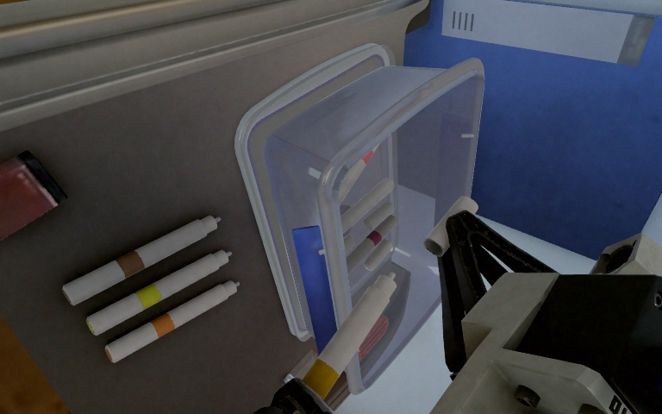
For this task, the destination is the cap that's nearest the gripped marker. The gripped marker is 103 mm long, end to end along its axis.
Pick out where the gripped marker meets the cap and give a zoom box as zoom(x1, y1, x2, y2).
zoom(350, 200, 490, 340)
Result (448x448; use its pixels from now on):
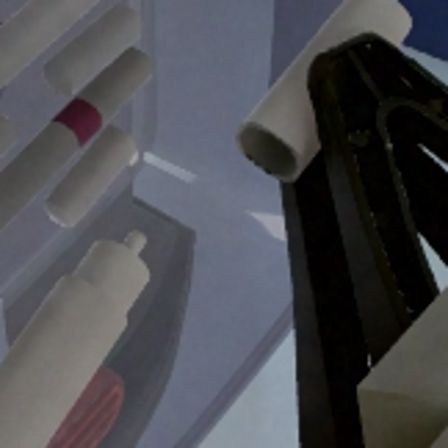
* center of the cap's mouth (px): (268, 152)
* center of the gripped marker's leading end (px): (141, 233)
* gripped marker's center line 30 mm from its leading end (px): (42, 375)
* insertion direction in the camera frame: [0.65, -0.64, 0.42]
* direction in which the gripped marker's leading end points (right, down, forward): [0.58, -0.65, 0.50]
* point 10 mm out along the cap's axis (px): (235, 193)
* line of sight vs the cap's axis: 60 degrees
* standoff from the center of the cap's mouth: 25.2 mm
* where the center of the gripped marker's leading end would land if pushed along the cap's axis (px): (227, 129)
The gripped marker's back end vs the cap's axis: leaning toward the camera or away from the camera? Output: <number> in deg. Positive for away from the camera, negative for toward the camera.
-5
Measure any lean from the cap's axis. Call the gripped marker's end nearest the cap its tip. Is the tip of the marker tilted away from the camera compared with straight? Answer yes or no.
yes
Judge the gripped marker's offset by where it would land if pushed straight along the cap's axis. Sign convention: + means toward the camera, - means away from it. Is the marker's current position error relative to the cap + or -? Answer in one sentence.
The error is -.
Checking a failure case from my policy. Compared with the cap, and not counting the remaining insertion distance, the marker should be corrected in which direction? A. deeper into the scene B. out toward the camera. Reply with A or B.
B
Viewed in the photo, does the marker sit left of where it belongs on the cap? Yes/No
Yes
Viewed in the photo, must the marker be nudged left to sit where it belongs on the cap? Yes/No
No
